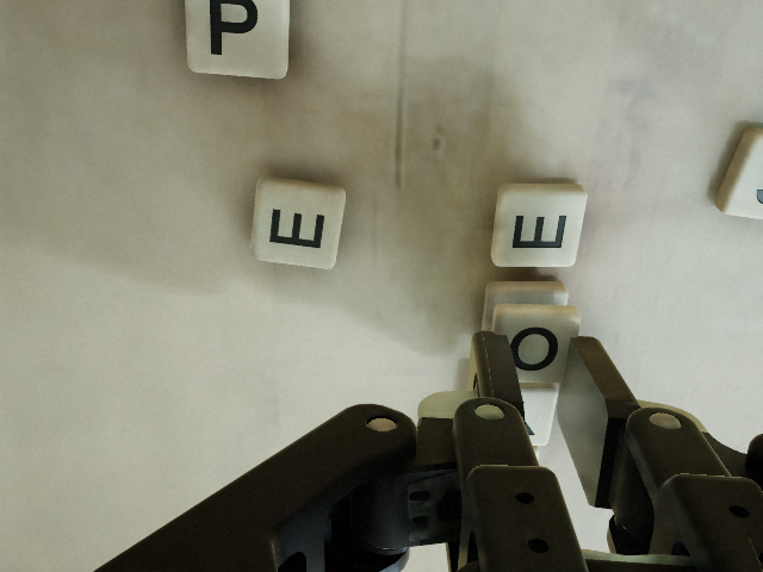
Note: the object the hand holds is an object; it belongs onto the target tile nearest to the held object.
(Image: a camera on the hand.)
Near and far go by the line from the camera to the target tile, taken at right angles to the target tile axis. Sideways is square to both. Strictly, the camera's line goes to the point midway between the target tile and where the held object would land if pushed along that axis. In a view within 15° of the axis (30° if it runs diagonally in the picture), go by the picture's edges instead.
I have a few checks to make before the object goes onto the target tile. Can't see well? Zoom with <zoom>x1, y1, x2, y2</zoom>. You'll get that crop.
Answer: <zoom>440, 220, 610, 390</zoom>
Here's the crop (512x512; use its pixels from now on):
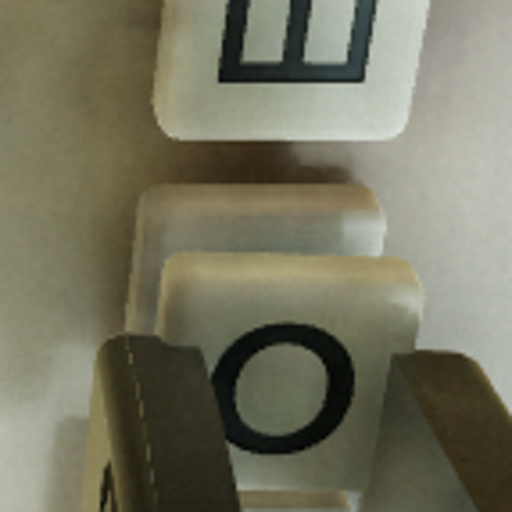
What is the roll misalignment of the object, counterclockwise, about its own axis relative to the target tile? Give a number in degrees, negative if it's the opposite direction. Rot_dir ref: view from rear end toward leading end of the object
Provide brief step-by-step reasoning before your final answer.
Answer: Across its leading end, its midline runs from (151, 357) to (397, 363)
Matched to the target tile, that would run from (151, 357) to (397, 362)
So it's rolled about 0°
Answer: 0
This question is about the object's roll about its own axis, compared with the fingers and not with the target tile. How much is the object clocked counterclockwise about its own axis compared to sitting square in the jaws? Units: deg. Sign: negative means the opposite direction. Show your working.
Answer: Across its leading end, its midline runs from (151, 357) to (397, 363)
Square in the fingers, that would run from (151, 356) to (397, 364)
So it's rolled about 1° counterclockwise
Answer: +1
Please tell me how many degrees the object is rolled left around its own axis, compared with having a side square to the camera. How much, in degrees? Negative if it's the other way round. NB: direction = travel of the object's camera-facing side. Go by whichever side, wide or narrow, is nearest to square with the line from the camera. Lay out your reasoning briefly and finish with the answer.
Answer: Across its leading end, its midline runs from (151, 357) to (397, 363)
Square to the camera, that would run from (155, 397) to (395, 323)
So it's rolled about 22° right
Answer: -22
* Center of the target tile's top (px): (256, 315)
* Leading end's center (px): (274, 360)
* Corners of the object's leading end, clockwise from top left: (163, 248), (417, 255), (379, 466), (139, 459)
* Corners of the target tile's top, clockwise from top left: (148, 211), (393, 211), (357, 412), (125, 414)
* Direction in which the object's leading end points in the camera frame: [0.00, -0.47, 0.88]
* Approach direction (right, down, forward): [-0.04, -0.51, 0.86]
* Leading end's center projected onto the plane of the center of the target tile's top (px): (257, 315)
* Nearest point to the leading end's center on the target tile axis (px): (272, 360)
